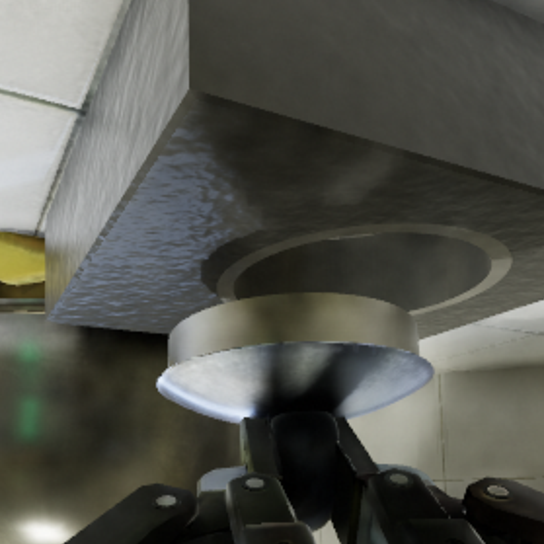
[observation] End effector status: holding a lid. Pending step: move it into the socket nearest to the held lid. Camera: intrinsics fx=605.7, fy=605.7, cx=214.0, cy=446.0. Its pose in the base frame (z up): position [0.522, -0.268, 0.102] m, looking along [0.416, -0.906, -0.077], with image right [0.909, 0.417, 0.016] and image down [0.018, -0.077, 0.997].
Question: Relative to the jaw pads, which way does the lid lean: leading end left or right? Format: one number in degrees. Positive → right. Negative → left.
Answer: 1

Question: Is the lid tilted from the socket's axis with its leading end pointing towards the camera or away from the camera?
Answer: away

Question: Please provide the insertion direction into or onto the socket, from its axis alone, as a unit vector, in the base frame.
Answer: [0.00, 0.00, -1.00]

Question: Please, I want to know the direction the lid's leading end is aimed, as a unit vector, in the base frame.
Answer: [0.04, -0.07, -1.00]

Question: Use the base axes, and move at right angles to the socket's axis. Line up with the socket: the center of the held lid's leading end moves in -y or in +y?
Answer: -y

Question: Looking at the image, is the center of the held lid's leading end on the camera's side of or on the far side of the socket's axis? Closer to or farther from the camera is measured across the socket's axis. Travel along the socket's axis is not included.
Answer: camera's side

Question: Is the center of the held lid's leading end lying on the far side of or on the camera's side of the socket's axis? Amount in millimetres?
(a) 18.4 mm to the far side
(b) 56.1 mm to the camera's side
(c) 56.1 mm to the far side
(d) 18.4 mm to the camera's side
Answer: d

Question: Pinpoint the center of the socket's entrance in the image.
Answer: (356, 285)

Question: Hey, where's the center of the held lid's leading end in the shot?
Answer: (289, 341)

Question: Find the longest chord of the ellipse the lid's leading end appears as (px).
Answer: 249 px

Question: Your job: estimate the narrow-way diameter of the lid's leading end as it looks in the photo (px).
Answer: 81 px

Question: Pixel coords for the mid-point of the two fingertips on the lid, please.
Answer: (290, 448)

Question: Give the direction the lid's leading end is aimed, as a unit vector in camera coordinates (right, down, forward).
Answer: [-0.01, -0.99, 0.16]

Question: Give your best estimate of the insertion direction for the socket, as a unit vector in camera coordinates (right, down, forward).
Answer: [-0.02, -1.00, 0.08]

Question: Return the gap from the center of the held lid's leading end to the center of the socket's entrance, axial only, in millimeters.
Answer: 20.9 mm

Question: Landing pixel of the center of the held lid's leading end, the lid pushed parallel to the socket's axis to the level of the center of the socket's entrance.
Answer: (288, 269)

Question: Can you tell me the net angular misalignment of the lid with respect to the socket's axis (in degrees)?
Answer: 5°
